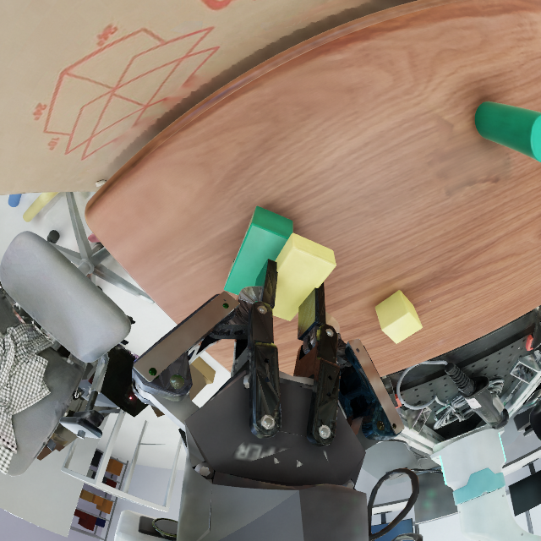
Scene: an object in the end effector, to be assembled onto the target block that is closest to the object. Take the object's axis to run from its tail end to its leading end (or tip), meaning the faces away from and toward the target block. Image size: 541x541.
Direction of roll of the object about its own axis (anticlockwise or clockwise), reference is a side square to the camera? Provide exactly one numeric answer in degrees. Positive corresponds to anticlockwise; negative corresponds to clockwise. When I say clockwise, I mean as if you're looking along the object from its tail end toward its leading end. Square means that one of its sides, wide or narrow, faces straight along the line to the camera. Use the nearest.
-25
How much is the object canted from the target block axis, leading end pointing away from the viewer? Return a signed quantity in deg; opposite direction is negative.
-7
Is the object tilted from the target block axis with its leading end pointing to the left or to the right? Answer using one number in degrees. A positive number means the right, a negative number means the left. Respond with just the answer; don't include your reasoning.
+1
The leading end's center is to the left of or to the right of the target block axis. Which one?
right
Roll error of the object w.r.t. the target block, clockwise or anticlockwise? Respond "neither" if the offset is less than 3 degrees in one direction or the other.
neither
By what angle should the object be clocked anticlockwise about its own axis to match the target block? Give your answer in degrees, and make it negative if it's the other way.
+1
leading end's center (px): x=291, y=273
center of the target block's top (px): x=255, y=267
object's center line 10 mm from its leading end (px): x=290, y=284
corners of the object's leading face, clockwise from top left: x=292, y=231, x=334, y=249, x=290, y=306, x=254, y=293
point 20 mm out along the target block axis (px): x=251, y=285
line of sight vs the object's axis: 43 degrees
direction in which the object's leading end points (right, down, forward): [0.09, -0.67, 0.74]
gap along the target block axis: 5.4 mm
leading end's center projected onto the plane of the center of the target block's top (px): x=291, y=268
